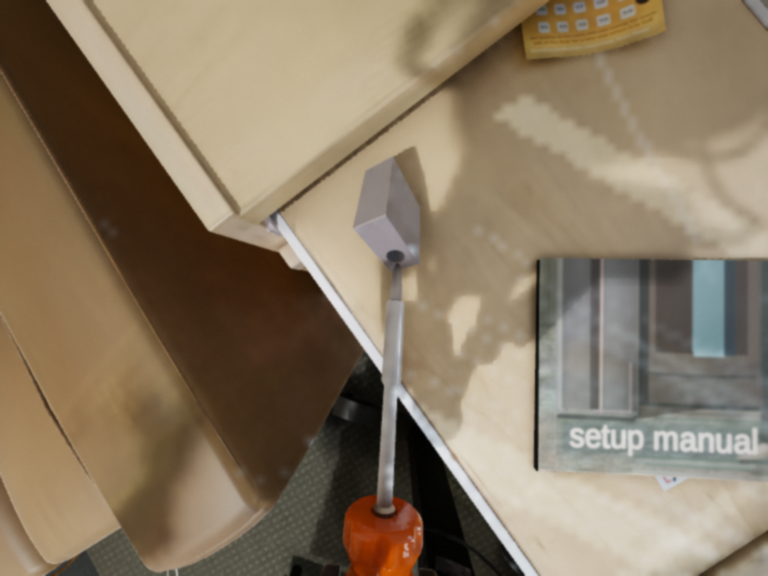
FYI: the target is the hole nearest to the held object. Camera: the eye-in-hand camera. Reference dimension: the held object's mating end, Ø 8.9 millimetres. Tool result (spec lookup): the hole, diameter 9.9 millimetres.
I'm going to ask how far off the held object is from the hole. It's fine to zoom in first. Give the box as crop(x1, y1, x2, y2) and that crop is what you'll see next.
crop(340, 230, 440, 330)
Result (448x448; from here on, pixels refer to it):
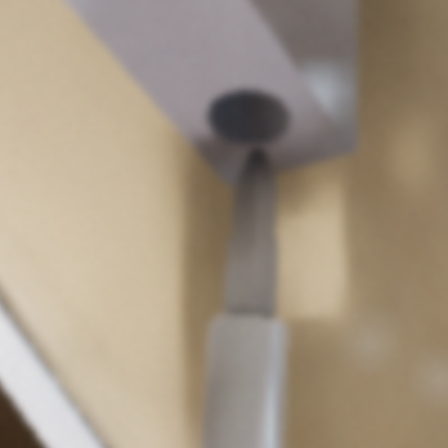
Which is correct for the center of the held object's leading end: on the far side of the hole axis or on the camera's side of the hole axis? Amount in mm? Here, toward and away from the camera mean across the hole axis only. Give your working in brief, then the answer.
Leading end at [258, 151], hole at [249, 118]
Gap along the axis ≈ 1.5 mm
Pushed straight in, it lands at [258, 141]
Its miss has a component of 22.8 px away from the camera
Scale that way ≈ 5.37 px/mm
Offset = 22.8 / 5.37 = 4.2 mm
Answer: far side, 4.2 mm
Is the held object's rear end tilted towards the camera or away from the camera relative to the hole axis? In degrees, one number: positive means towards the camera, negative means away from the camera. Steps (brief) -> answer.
Leading end at [258, 151]
30 mm back along its center line: [245, 396]
If it were straight, that would be at [242, 375]
The difference has a component of 25.6 px away from the camera
At about 4.04 px/mm, that's 25.6 / 4.04 = 6.3 mm
Its rear end leans asin(6.3 / 30) = 12° that way, so its leading end points towards the camera
Answer: -12
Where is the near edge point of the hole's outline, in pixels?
[250, 90]
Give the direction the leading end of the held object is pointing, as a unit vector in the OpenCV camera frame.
[0.07, -0.94, 0.34]
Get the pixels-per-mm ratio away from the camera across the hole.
5.5
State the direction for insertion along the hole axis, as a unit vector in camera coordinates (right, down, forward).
[0.08, -0.84, 0.53]
